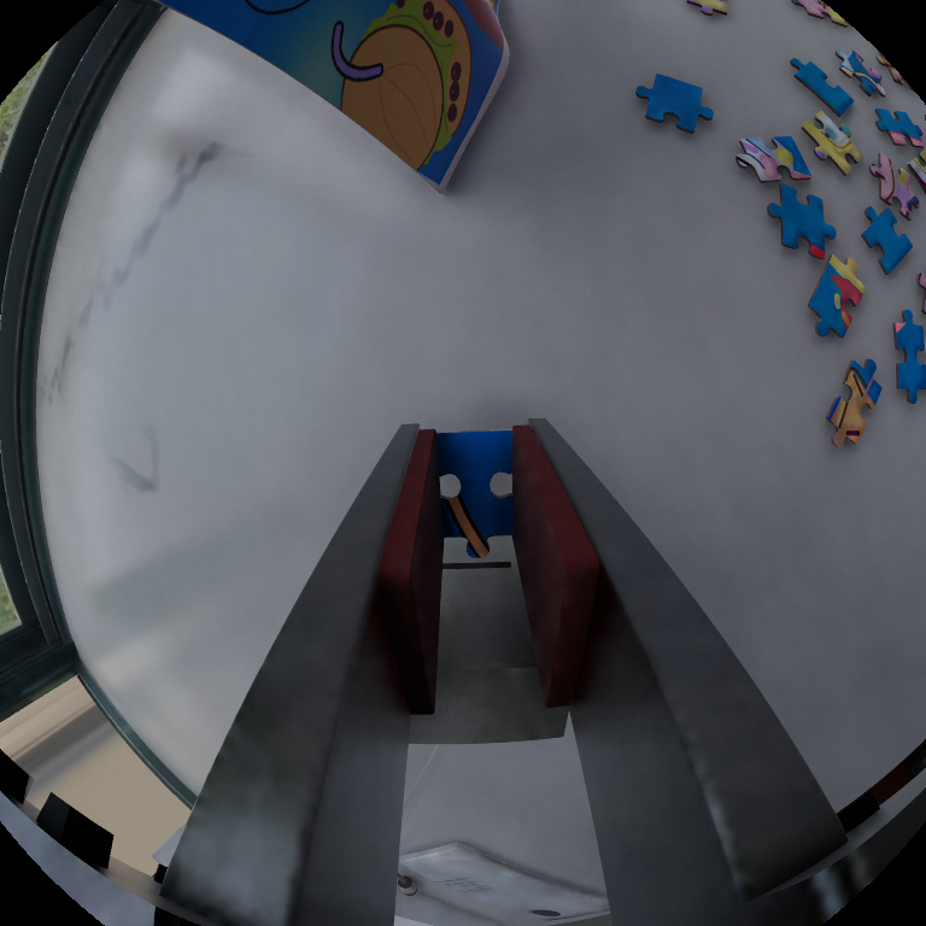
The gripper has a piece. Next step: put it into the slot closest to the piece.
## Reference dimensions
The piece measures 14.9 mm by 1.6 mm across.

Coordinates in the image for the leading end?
(478, 556)

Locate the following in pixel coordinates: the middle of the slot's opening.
(476, 565)

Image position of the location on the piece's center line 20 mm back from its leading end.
(474, 457)

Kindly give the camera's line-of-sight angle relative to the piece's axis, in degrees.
64 deg

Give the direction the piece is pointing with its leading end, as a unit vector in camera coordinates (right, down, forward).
[0.05, 0.97, 0.22]

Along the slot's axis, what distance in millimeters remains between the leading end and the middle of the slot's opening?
7.5 mm

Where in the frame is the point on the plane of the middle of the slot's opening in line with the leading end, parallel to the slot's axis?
(478, 589)

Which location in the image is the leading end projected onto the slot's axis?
(476, 535)

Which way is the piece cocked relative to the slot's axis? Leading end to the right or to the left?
right

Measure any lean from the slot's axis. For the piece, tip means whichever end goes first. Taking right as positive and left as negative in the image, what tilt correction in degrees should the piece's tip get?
-2°

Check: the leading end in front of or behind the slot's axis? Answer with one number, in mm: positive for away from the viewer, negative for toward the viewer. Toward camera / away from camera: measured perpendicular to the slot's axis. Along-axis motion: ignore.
-10.7

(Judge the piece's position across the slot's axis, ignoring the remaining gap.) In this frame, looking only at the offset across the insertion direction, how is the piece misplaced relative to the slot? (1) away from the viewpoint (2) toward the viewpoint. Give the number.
2
